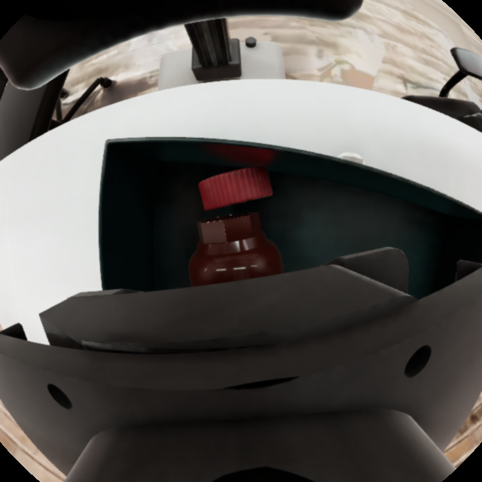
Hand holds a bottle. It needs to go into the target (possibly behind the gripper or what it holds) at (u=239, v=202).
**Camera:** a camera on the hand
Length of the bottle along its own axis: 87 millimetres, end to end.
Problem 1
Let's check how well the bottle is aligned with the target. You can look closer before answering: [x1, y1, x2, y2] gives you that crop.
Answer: [100, 100, 290, 290]
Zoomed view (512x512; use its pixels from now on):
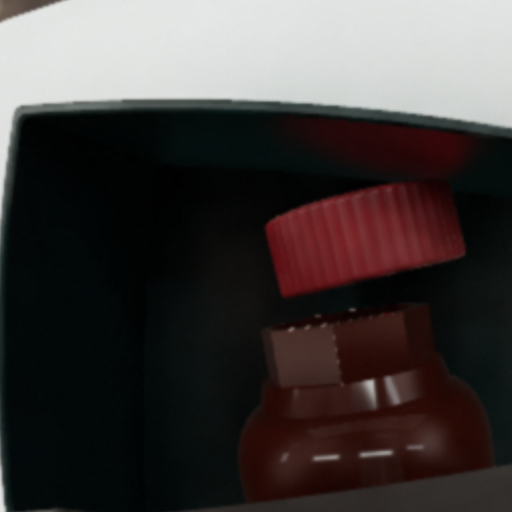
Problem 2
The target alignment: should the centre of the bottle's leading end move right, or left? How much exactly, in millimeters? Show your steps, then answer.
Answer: Leading end at (342, 315), target at (374, 276)
Gap along the axis ≈ 5.0 mm
Pushed straight in, it lands at (335, 286)
Its miss has a component of 40.1 px left
Scale that way ≈ 5.7 px/mm
Offset = 40.1 / 5.7 = 7.0 mm
Answer: 7.0 mm right
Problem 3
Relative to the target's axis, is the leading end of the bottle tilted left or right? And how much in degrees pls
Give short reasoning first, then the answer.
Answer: Leading end at (342, 315)
20 mm back along its center line: (361, 428)
If it were straight, that would be at (370, 426)
The difference has a component of 9.7 px left
At about 5.7 px/mm, that's 9.7 / 5.7 = 1.7 mm
Its tail end leans asin(1.7 / 20) = 5° that way, so its leading end points right
Answer: 5° right
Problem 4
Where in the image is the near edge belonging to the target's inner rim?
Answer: (378, 277)
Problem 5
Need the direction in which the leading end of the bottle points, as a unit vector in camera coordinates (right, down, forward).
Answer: [-0.15, -0.97, -0.18]
